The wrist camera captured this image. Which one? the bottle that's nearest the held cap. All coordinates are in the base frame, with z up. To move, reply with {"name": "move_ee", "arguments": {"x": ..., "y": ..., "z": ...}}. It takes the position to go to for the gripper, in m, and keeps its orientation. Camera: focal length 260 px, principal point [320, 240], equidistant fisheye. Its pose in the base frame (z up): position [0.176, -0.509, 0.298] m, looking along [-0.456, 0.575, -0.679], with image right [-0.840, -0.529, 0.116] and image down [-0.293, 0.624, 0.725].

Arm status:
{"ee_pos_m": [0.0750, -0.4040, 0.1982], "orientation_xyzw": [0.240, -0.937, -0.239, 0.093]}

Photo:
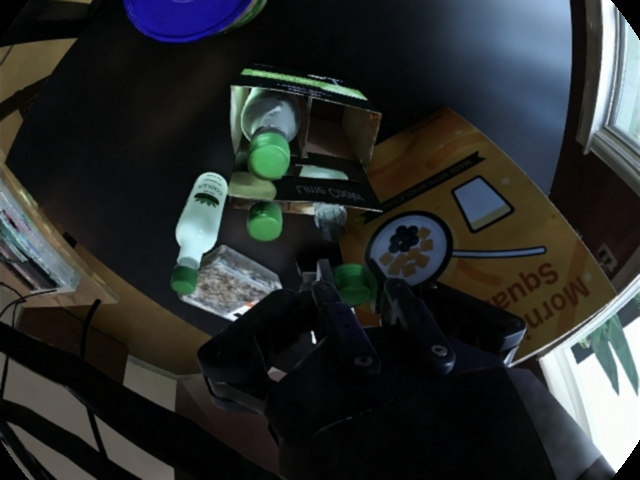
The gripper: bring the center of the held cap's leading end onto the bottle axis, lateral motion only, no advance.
{"name": "move_ee", "arguments": {"x": 0.0791, "y": -0.4045, "z": 0.1982}}
